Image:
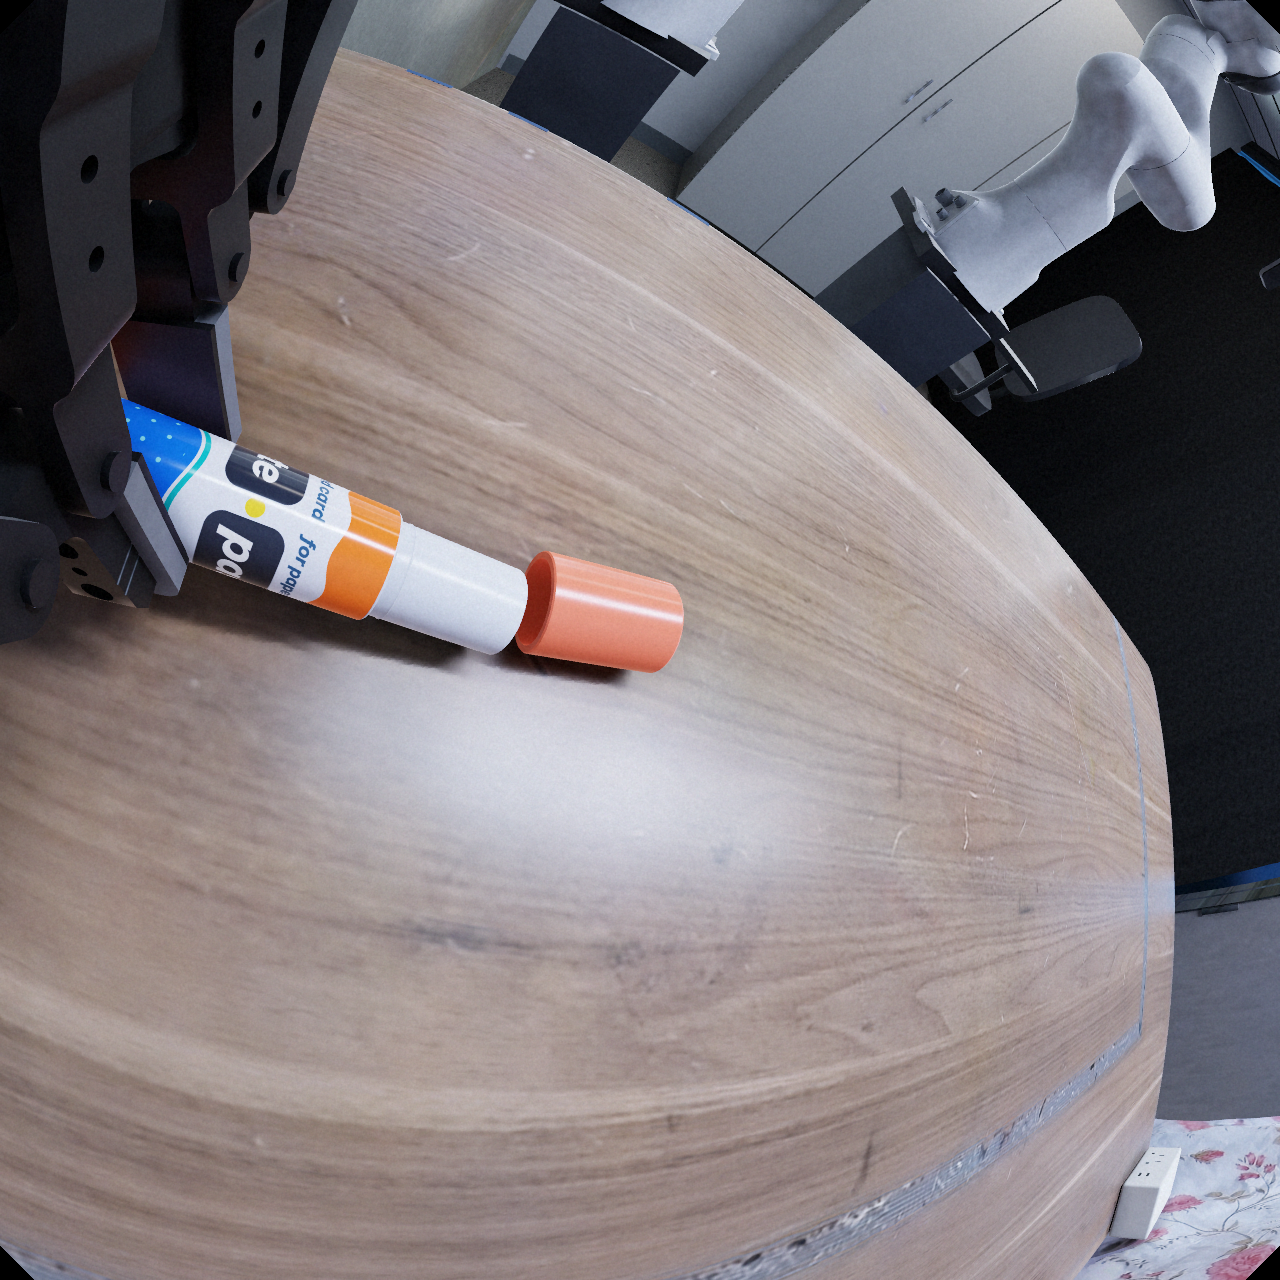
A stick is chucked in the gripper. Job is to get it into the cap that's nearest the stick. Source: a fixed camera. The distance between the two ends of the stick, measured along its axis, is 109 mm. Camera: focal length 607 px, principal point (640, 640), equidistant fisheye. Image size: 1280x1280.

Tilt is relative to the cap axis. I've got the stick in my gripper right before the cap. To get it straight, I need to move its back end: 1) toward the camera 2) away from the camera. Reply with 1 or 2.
2
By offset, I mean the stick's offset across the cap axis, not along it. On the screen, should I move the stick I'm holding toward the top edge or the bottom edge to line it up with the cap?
top
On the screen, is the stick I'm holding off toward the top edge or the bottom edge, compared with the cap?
bottom
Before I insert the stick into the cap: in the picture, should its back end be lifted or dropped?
Dropped
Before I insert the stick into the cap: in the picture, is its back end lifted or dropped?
Lifted
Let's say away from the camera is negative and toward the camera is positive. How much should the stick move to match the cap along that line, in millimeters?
-3 mm
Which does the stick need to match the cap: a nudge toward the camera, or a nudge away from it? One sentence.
It needs a nudge away from the camera.
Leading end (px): (502, 611)
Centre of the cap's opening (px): (532, 601)
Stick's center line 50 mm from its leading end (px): (296, 534)
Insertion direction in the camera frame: [0.84, 0.16, 0.51]
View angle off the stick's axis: 63°
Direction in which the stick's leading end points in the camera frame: [0.72, 0.28, 0.64]
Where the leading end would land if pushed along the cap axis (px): (534, 617)
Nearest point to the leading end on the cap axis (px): (502, 595)
